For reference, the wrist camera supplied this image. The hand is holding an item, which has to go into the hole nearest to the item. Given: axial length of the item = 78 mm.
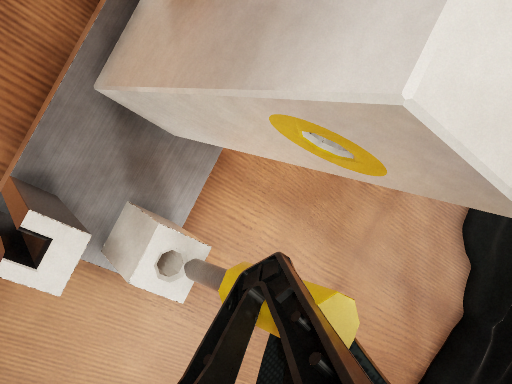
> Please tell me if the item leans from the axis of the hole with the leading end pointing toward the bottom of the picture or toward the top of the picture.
Down
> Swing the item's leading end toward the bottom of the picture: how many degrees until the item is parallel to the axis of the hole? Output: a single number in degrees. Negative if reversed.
-6.6
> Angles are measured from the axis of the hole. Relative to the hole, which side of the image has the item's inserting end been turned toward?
Left
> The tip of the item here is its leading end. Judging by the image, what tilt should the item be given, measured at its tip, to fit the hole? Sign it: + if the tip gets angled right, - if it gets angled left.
4.4°
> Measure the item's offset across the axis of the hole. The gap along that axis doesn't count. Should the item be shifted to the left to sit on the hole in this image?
Yes
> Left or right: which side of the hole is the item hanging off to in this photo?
right
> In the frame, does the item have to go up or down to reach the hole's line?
It has to go up in the frame.
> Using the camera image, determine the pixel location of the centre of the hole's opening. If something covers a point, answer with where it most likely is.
[171, 264]
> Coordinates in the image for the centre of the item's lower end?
[188, 266]
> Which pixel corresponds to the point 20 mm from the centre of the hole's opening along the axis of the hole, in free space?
[193, 283]
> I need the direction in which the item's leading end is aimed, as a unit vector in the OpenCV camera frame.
[-0.57, -0.06, 0.82]
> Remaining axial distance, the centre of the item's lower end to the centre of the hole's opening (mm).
1.7 mm
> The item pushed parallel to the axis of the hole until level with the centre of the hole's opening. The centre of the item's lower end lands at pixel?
[186, 265]
